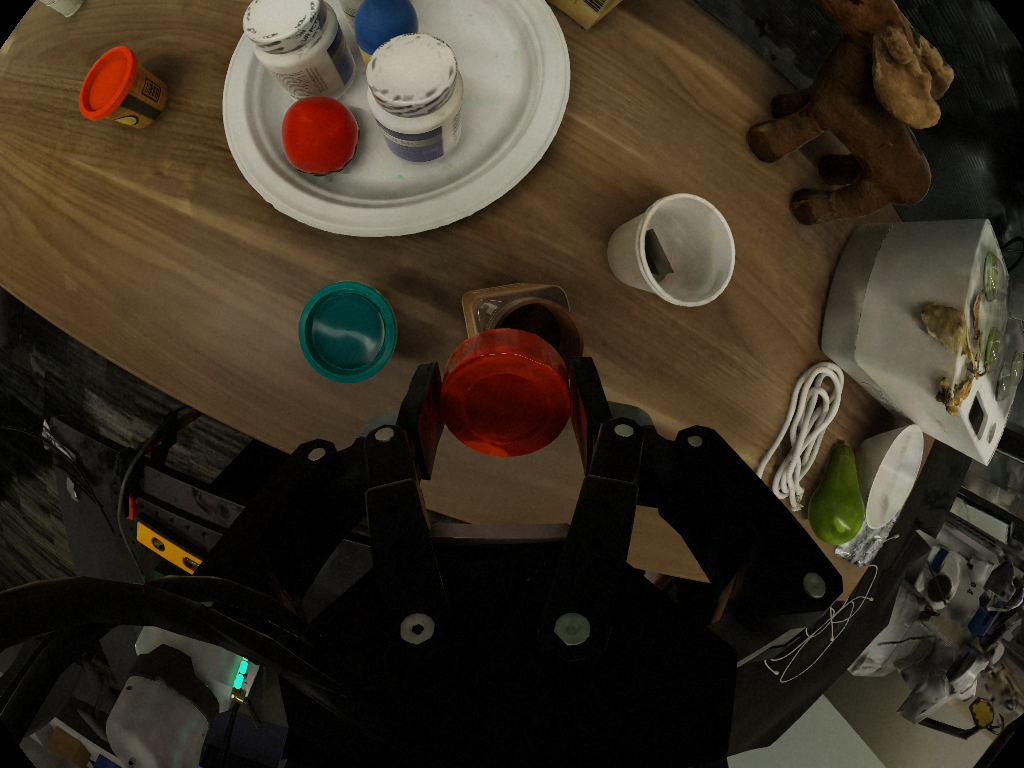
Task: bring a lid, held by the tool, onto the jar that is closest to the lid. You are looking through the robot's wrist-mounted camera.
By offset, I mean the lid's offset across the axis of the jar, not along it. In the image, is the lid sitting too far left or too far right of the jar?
Left
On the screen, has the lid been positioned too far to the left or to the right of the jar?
It has been positioned too far to the left.
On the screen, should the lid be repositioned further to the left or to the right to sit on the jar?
It should be repositioned further to the right.
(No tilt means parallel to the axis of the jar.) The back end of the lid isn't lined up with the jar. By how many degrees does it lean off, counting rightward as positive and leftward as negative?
-10°
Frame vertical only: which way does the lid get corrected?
Toward the top
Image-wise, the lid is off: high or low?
Low
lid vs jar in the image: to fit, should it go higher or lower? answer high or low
high
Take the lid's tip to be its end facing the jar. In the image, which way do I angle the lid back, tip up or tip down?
Tip down
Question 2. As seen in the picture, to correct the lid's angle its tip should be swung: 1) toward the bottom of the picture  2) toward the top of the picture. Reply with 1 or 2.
1
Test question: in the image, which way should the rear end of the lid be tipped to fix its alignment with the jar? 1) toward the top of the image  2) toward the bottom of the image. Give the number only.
1
